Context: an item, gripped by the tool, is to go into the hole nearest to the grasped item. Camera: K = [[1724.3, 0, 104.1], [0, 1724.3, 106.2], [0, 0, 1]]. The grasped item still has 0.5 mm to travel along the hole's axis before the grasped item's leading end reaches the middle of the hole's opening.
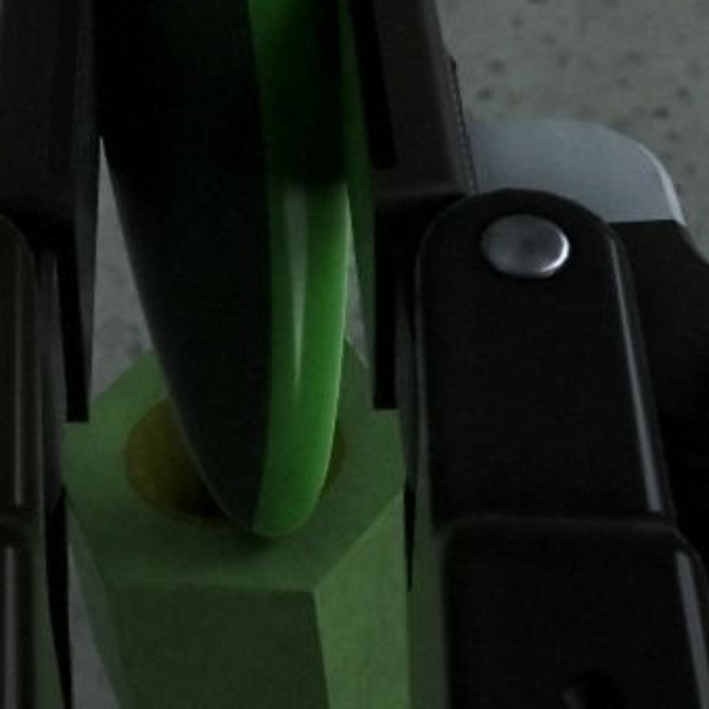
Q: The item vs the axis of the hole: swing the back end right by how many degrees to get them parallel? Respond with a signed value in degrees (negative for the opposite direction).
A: -1

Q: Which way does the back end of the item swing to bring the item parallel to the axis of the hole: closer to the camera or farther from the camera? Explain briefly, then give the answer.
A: If it were straight, the item would be seen about 41° from end-on
It's seen about 49° from end-on
Its back end leans 49 - 41 = 8° farther from the camera, so its leading end points closer to the camera
So: Closer

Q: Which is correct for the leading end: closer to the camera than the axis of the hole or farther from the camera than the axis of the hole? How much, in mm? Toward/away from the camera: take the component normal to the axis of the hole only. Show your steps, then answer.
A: Leading end at (274, 525), hole at (233, 450)
Gap along the axis ≈ 0.5 mm
Pushed straight in, it lands at (275, 528)
Its miss has a component of 84.0 px closer to the camera
Scale that way ≈ 7.93 px/mm
Offset = 84.0 / 7.93 = 10.6 mm
So: Closer, 10.6 mm

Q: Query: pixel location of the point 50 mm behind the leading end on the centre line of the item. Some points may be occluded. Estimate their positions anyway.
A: (209, 39)

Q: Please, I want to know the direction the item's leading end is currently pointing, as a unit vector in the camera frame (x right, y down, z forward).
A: [0.15, 0.88, 0.45]

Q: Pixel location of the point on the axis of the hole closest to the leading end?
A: (232, 446)

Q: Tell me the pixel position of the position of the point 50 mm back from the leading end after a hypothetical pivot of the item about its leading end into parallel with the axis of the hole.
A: (207, 82)
